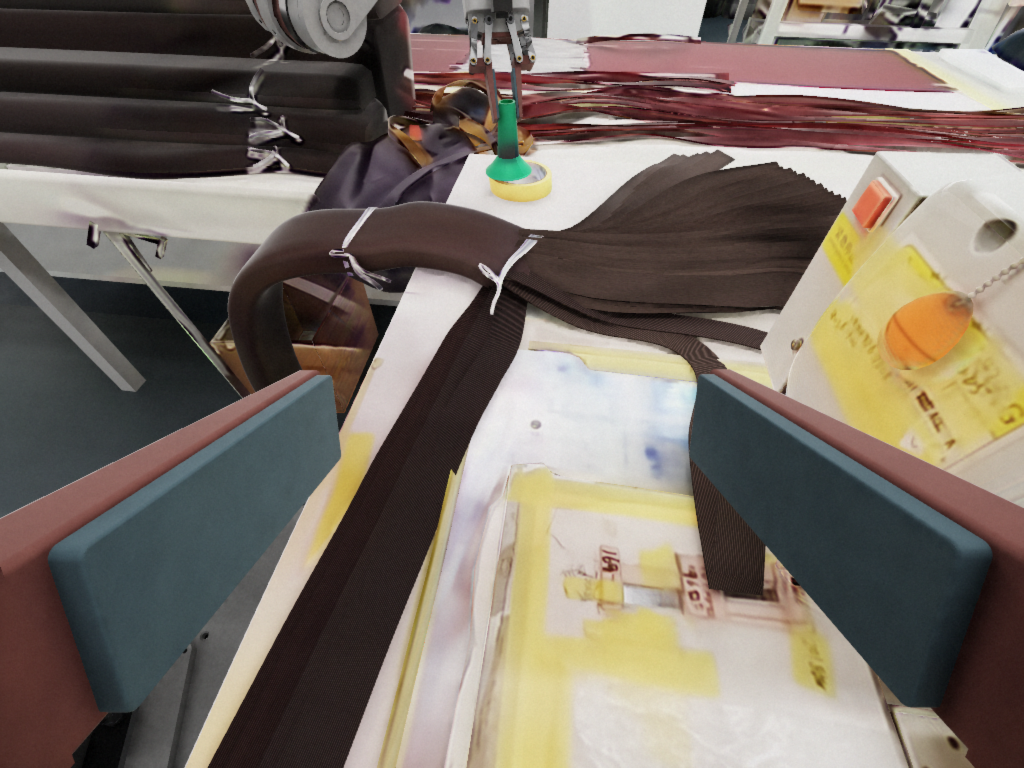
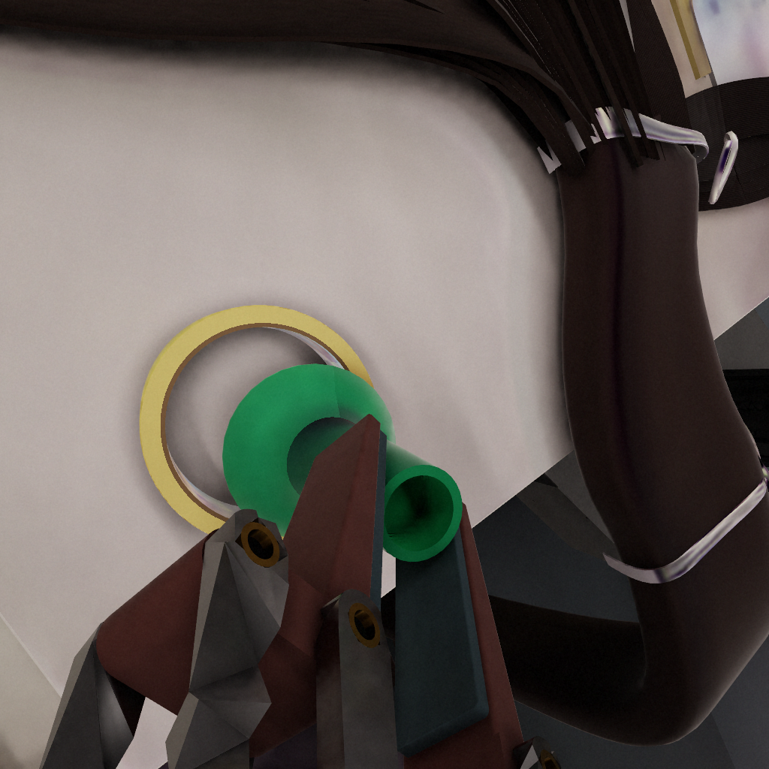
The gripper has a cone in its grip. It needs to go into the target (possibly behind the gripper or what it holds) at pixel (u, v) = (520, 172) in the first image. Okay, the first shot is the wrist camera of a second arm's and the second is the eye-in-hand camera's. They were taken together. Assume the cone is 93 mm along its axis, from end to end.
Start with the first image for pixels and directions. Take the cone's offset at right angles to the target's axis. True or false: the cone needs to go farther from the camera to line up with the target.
True
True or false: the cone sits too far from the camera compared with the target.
False
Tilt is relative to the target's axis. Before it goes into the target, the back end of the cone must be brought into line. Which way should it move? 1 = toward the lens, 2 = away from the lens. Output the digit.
1
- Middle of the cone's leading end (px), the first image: (508, 171)
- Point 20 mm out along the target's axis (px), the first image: (520, 159)
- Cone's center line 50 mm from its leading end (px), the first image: (507, 135)
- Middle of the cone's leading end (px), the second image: (313, 450)
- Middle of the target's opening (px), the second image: (272, 425)
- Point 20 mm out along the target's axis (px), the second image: (283, 430)
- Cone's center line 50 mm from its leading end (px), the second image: (355, 478)
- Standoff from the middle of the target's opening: 4.4 mm
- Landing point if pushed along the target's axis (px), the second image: (310, 449)
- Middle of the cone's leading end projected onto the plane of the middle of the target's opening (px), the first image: (508, 174)
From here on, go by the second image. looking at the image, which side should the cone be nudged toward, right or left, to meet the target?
left
